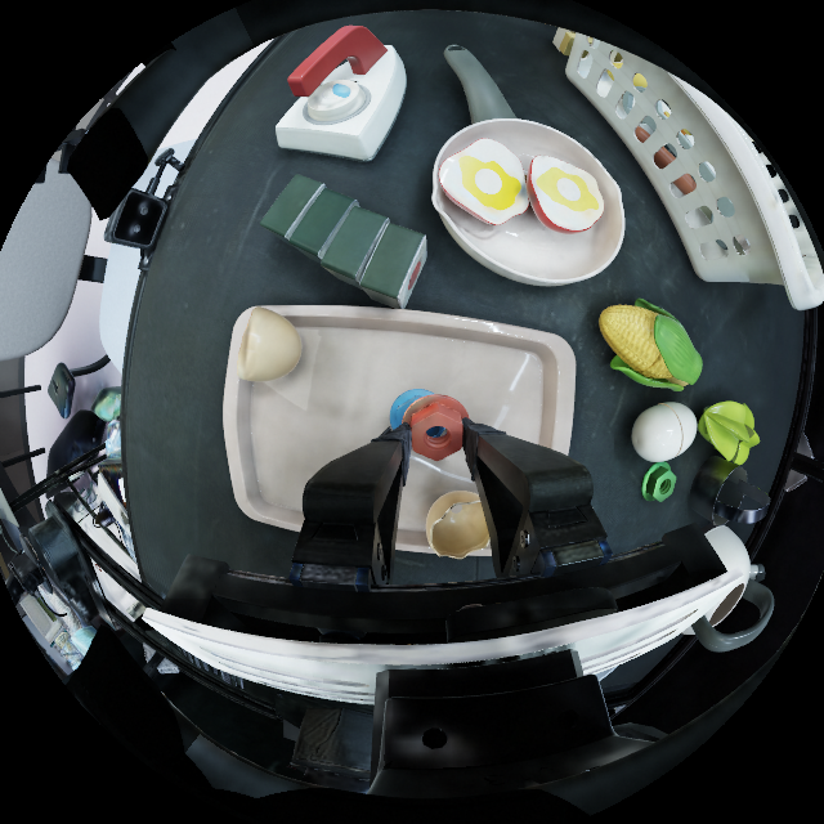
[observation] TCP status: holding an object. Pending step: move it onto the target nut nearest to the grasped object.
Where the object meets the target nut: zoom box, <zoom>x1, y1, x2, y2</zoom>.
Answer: <zoom>360, 360, 520, 520</zoom>
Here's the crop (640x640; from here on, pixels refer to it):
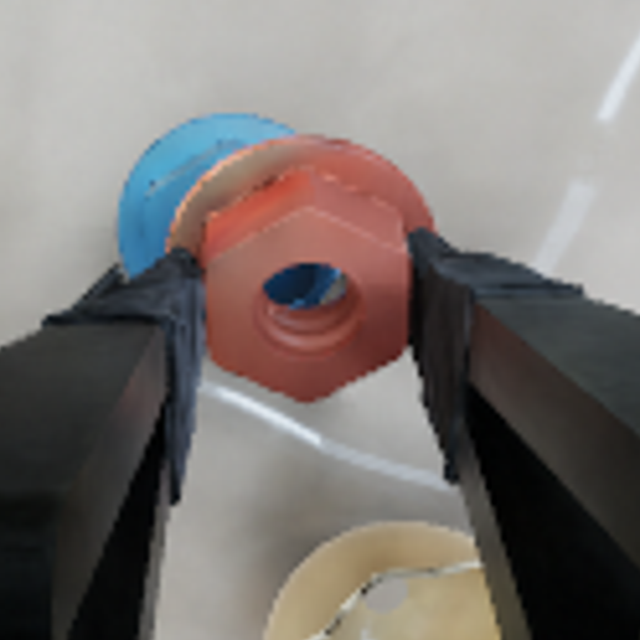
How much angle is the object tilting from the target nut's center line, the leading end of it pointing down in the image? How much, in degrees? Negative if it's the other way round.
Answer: -16
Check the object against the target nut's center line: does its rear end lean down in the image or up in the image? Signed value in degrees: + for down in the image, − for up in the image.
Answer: 16
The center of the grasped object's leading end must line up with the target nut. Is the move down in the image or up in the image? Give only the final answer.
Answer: down
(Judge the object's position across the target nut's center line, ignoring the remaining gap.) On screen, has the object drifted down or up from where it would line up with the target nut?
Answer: Up
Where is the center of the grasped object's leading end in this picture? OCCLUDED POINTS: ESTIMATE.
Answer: (302, 258)
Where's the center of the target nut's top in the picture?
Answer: (229, 245)
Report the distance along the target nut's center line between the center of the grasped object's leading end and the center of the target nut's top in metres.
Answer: Unclear when looking along the axis: roughly 0.0000 to 0.0170 m. A look from the side would help.
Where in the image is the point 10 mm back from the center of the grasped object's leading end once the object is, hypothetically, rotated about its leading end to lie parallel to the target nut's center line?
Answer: (304, 276)
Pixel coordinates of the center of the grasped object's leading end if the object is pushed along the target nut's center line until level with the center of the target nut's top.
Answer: (299, 234)
